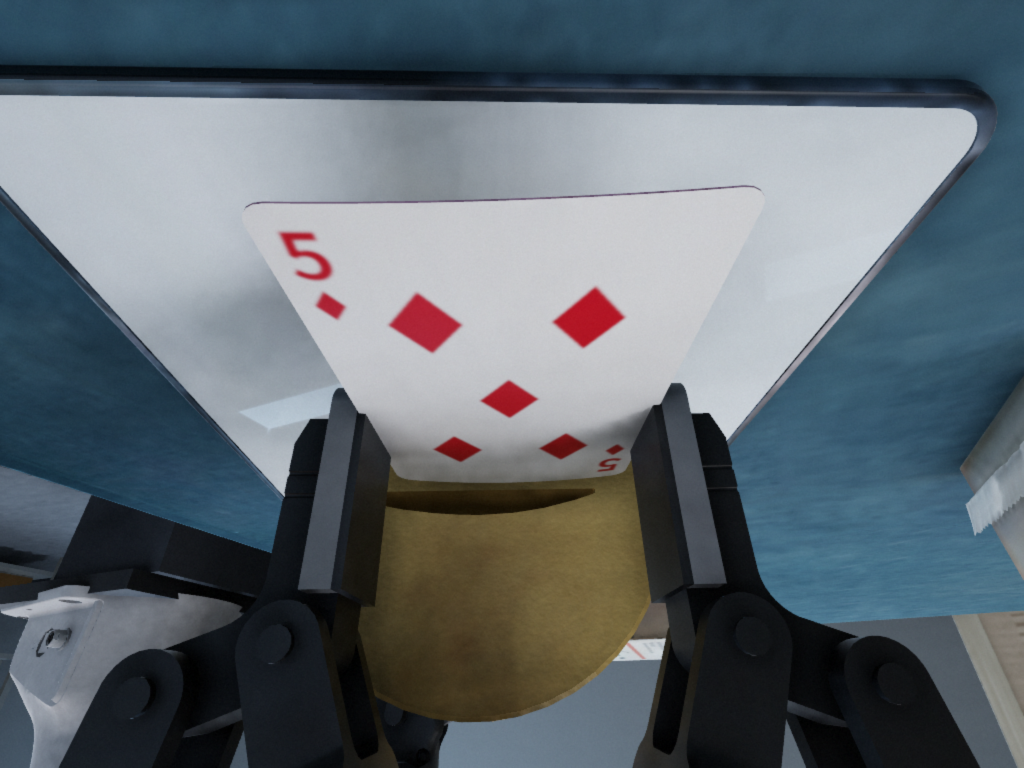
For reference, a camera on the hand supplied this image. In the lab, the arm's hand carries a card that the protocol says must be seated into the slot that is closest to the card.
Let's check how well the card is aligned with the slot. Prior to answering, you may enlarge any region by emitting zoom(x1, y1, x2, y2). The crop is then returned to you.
zoom(150, 40, 690, 580)
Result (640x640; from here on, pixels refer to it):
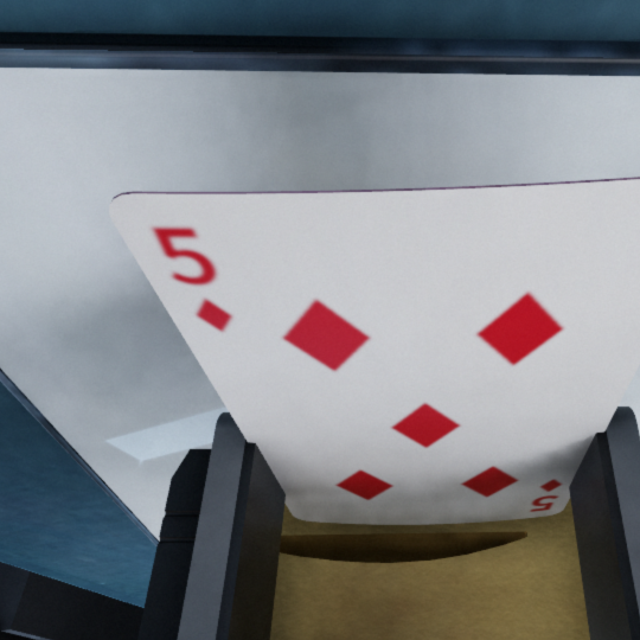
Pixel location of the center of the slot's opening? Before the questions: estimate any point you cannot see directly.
(389, 548)
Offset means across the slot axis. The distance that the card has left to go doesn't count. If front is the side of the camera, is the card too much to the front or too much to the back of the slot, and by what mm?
Too much to the back, 2.9 mm.
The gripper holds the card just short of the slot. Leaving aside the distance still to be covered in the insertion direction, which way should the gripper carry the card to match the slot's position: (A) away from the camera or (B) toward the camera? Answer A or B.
B
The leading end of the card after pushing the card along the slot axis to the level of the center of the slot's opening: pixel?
(427, 534)
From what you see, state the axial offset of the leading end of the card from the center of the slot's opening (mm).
7.8
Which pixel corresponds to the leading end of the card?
(428, 520)
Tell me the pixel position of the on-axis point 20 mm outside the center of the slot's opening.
(386, 510)
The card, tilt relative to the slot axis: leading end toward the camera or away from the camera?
Away
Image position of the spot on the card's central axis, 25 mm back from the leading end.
(427, 471)
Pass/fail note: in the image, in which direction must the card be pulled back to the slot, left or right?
Left
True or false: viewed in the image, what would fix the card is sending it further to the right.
False
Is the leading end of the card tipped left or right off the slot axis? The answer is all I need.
Right
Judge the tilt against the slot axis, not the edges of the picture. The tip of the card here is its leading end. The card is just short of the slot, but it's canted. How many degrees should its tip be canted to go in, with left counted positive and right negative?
+2°
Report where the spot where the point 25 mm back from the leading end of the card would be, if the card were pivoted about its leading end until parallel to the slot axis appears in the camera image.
(431, 463)
